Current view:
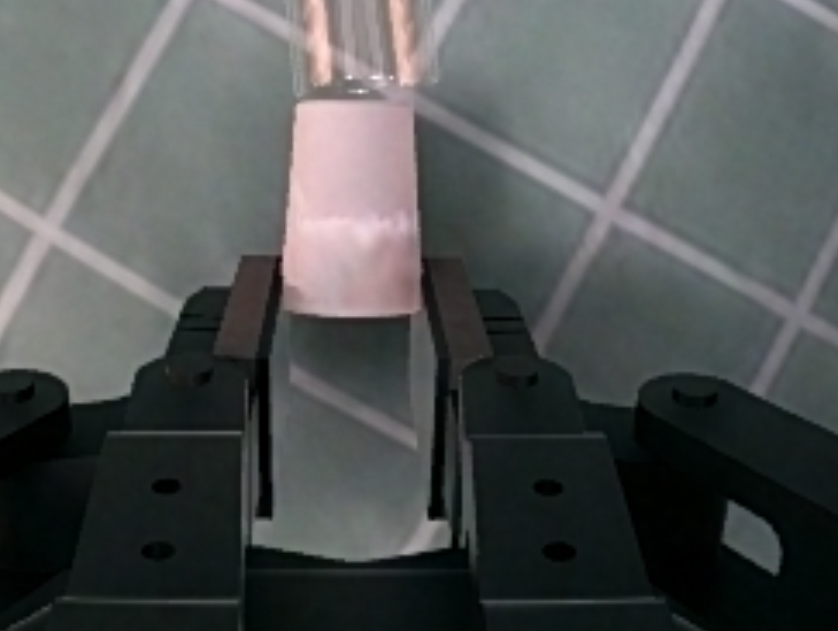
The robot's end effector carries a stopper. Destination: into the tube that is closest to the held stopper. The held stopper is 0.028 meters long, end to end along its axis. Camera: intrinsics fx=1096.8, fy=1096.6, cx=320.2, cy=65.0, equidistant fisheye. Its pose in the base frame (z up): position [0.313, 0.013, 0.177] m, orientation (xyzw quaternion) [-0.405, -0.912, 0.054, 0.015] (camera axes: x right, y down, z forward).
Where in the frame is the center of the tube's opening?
x=367, y=88

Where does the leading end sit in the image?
x=354, y=102

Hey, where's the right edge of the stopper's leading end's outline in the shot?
x=413, y=103

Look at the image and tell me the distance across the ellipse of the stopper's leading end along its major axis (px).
117 px

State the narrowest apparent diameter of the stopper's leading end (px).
6 px

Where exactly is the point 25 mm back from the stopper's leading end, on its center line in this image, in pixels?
x=351, y=286

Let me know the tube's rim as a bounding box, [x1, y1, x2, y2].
[301, 78, 433, 97]

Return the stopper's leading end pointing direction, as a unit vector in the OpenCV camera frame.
[0.02, -1.00, 0.09]

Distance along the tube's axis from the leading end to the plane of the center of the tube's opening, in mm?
2 mm

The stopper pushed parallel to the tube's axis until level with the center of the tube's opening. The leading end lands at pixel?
x=353, y=89

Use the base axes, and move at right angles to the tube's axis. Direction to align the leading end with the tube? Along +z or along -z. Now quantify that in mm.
Hard to tell from this view: probably between 3 mm -z and 18 mm +z. I'd look again from closer, or from another side.

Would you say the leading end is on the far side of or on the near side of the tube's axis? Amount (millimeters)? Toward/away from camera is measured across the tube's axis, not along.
Unclear from this view: probably between 9 mm to the near side and 14 mm to the far side. I'd look again from closer, or from another side.

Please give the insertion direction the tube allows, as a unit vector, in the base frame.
[-0.67, -0.74, 0.00]

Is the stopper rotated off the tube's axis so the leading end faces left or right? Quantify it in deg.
right, 7°

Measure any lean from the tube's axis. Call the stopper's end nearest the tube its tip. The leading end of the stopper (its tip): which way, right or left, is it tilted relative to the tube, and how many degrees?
Right, 7°

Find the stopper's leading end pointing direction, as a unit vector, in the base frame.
[-0.75, -0.66, 0.02]

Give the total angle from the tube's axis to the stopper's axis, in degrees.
7°
